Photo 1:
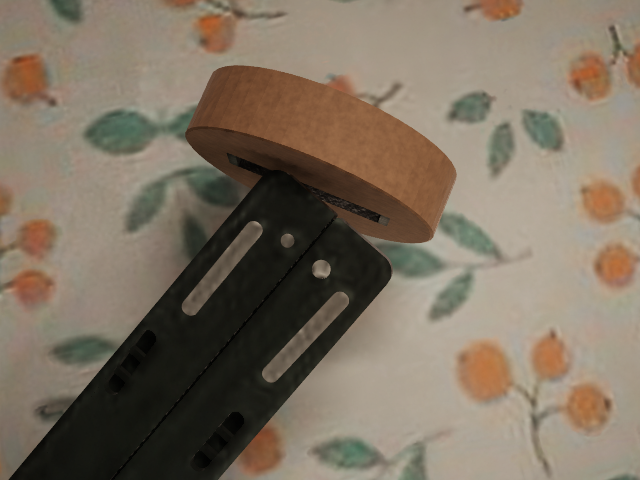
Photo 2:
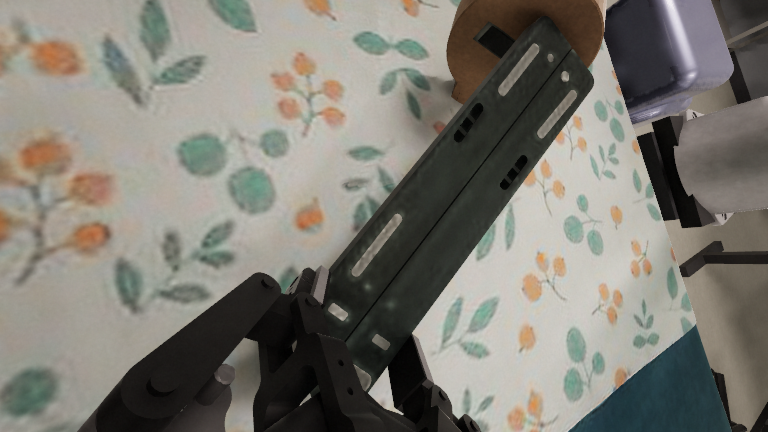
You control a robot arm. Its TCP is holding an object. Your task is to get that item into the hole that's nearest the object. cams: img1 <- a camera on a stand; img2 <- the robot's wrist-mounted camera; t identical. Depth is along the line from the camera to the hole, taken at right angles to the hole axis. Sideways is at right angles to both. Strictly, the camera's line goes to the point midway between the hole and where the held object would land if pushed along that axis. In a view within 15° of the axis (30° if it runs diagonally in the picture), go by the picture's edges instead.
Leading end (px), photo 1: (338, 215)
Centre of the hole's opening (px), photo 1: (307, 189)
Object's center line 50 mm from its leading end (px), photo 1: (252, 316)
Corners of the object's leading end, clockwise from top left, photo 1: (279, 166), (285, 168), (395, 262), (393, 264)
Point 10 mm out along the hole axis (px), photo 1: (298, 212)
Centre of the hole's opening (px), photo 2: (515, 55)
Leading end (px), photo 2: (563, 52)
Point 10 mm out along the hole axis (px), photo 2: (513, 65)
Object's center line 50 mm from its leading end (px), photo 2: (523, 104)
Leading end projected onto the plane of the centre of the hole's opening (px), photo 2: (564, 41)
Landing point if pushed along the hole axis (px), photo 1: (348, 190)
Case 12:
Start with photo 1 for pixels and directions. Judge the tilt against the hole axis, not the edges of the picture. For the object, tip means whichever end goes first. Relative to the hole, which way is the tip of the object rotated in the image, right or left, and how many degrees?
Right, 17.5 degrees
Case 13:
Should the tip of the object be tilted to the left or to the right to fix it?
The tip should be tilted to the left.
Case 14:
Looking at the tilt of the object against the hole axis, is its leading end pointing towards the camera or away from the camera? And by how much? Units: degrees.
Towards, 15.0°
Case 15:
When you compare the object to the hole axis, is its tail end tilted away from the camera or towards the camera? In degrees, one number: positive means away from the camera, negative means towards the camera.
+15.0
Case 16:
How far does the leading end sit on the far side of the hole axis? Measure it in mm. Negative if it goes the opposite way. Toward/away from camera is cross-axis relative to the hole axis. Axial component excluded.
-28.8
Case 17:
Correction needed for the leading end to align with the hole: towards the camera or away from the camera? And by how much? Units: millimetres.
Away, 28.8 mm
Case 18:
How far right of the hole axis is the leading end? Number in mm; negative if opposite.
+14.8
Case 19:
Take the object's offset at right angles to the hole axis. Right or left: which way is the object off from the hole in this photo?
It's off to the right.
